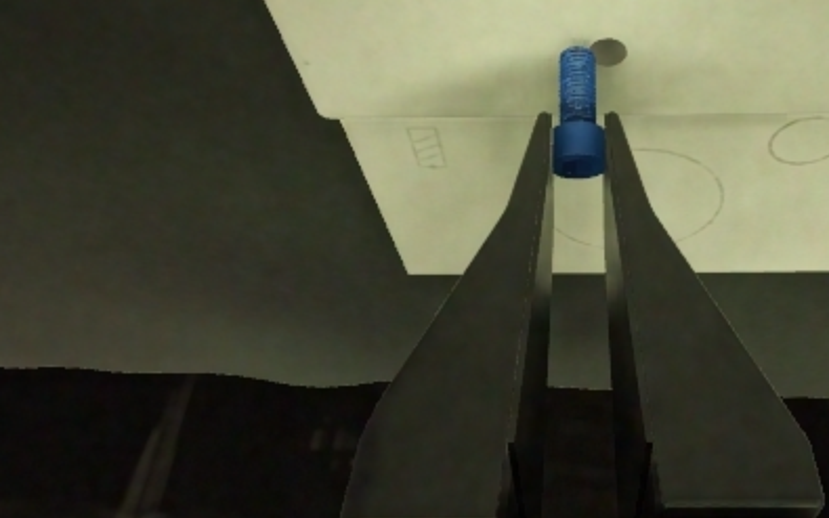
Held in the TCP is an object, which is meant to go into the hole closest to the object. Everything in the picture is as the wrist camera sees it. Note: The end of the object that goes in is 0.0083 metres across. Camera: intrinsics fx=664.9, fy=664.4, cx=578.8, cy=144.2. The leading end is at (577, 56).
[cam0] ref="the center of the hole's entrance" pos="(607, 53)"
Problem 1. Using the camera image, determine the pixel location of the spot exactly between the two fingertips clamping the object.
(580, 132)
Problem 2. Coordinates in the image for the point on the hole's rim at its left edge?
(588, 53)
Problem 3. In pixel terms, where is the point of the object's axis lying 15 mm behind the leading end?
(578, 112)
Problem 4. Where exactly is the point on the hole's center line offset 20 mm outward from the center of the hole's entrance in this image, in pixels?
(610, 117)
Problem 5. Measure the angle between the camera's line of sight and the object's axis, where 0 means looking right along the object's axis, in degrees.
55.1
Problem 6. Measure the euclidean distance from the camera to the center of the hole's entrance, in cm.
15.8 cm
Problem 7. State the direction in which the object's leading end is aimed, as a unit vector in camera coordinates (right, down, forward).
[-0.02, -0.89, 0.46]
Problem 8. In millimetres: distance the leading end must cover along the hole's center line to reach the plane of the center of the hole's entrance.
2 mm
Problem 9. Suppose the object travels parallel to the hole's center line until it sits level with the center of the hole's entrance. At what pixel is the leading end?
(577, 50)
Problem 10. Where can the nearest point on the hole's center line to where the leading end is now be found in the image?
(607, 59)
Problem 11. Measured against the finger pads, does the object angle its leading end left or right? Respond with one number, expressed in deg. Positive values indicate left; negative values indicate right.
0.7
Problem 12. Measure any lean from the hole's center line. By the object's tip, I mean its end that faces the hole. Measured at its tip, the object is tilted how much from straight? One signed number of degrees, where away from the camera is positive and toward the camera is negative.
-11.5°
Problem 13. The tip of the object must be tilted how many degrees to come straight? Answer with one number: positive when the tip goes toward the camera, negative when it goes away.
-11.5°
